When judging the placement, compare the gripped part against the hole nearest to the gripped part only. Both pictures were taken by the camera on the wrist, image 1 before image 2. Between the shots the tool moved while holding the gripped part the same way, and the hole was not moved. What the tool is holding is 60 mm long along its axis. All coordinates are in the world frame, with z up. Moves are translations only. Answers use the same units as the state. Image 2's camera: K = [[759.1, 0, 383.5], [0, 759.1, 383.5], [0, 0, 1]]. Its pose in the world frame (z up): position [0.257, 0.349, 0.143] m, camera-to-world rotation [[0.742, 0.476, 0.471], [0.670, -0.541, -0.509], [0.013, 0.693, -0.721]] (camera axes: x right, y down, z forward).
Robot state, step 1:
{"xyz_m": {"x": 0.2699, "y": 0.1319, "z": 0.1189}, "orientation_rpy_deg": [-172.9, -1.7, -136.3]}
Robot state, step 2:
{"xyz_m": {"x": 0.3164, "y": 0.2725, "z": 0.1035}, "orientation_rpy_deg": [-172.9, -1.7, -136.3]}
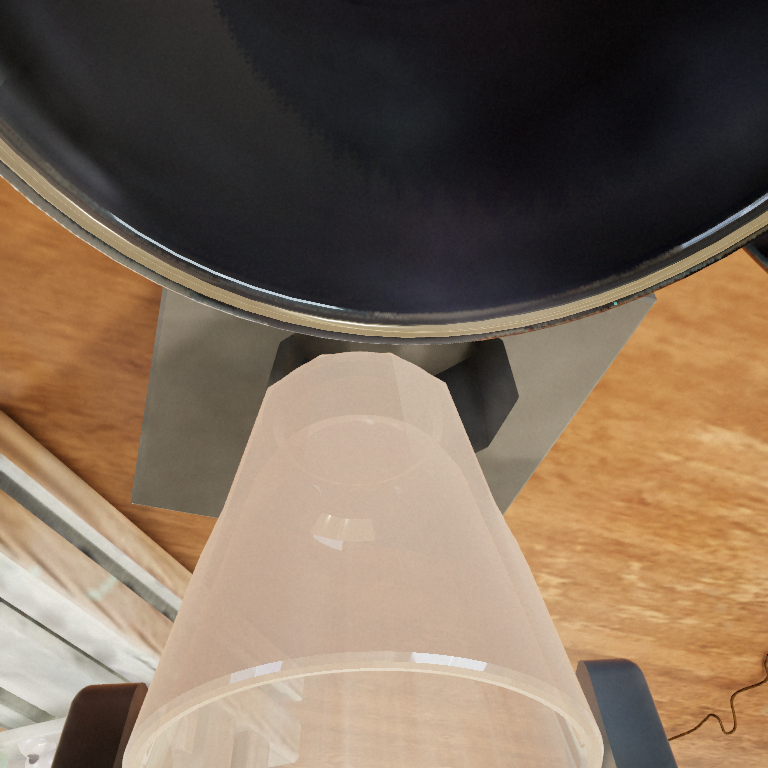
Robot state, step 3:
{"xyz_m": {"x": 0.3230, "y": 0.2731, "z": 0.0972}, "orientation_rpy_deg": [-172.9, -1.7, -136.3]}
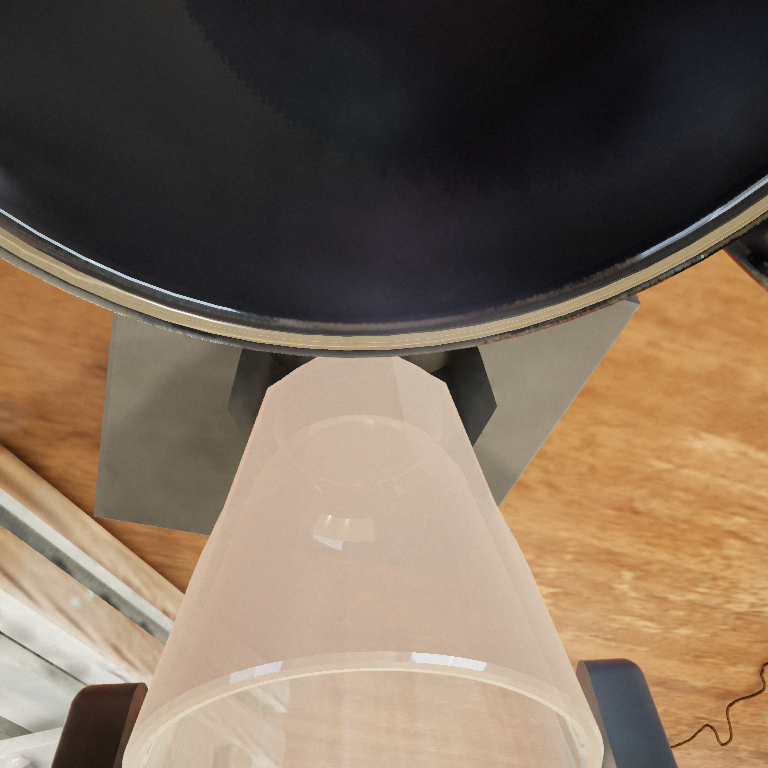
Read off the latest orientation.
[-172.9, -1.7, -136.3]
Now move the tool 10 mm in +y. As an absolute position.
{"x": 0.3230, "y": 0.2831, "z": 0.0972}
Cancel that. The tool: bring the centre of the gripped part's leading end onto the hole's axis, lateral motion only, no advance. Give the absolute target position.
{"x": 0.3235, "y": 0.2734, "z": 0.0972}
